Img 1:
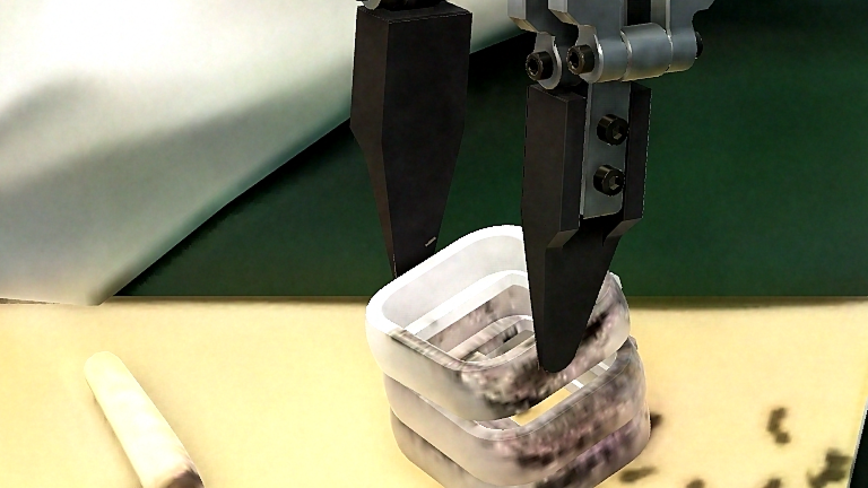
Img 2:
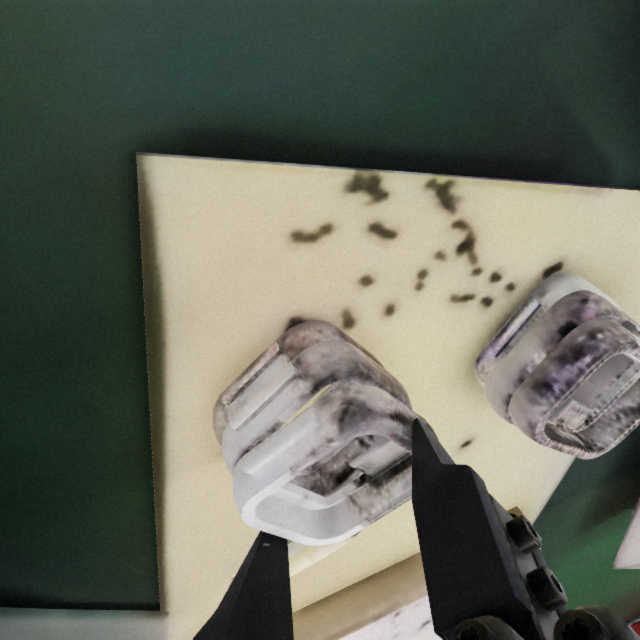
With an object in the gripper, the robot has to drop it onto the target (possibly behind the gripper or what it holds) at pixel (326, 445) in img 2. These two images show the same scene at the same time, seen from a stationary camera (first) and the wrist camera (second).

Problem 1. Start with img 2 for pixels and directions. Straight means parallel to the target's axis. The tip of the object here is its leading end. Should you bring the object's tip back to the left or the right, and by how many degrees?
The left, 7°
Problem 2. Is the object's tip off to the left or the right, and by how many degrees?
The right, 7°
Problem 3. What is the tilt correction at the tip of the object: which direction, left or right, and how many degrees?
Left, 7°
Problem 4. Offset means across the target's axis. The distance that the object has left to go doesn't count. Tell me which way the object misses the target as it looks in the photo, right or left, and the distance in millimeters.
Right, 1 millimeter
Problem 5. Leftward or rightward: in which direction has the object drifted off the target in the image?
Rightward
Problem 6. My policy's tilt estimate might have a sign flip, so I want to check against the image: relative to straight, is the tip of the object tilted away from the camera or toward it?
The tip is tilted toward the camera.
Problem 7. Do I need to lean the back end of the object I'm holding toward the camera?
Yes.
